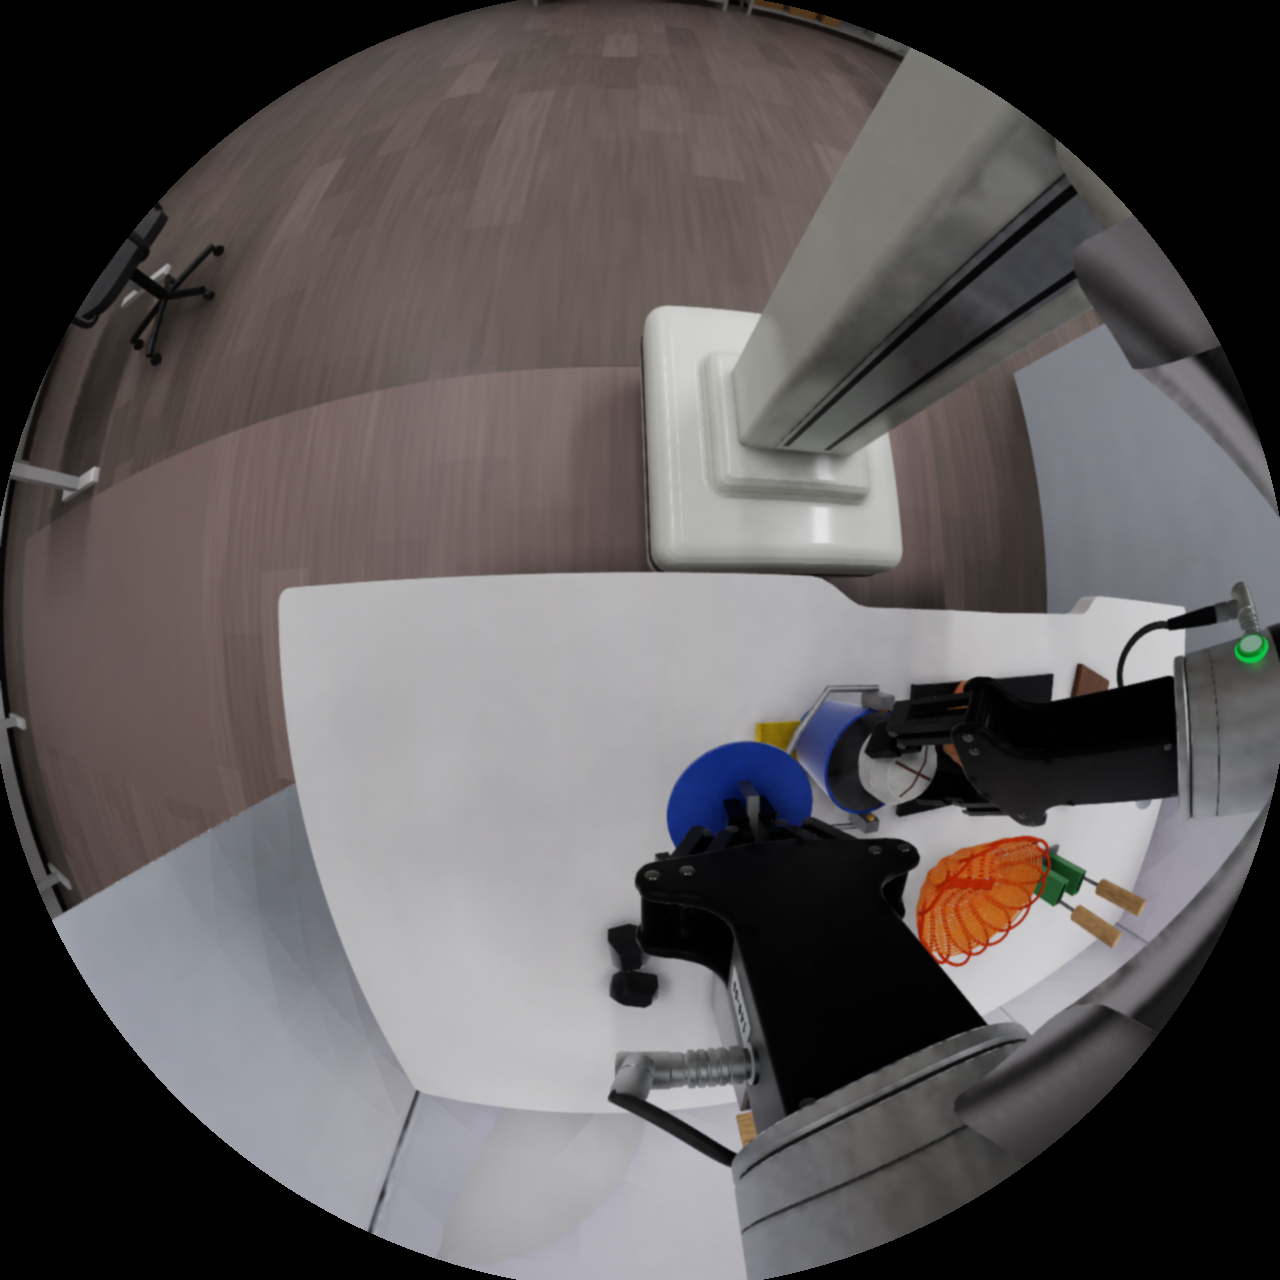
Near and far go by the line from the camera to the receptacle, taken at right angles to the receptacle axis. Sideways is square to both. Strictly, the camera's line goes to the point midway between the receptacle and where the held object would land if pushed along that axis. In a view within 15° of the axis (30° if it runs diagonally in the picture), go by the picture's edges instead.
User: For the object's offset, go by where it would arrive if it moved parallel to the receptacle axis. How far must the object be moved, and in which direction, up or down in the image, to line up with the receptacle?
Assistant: 7 mm down

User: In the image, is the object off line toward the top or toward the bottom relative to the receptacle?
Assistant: Toward the top

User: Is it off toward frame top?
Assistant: Yes
